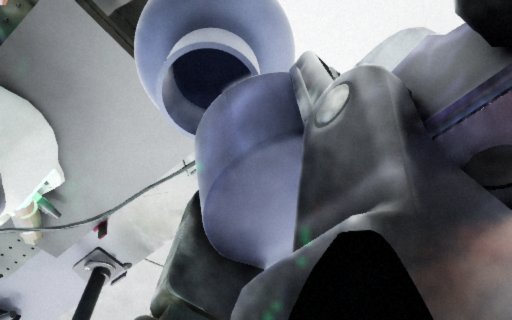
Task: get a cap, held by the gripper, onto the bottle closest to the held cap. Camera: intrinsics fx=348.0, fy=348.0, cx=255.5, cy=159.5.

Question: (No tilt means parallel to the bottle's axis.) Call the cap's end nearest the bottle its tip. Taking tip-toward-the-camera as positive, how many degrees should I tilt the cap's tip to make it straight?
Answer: -6 degrees
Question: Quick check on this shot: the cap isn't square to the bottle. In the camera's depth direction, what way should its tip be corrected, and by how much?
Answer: Away from the camera, 6°
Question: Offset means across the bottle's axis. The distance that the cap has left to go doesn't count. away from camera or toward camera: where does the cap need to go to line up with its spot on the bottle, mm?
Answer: toward camera, 2.3 mm
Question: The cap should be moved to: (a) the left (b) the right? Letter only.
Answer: a
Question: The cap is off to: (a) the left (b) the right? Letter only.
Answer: b
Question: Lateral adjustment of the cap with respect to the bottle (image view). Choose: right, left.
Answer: Left
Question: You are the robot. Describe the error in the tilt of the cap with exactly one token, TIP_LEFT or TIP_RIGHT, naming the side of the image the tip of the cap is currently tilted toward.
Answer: TIP_LEFT
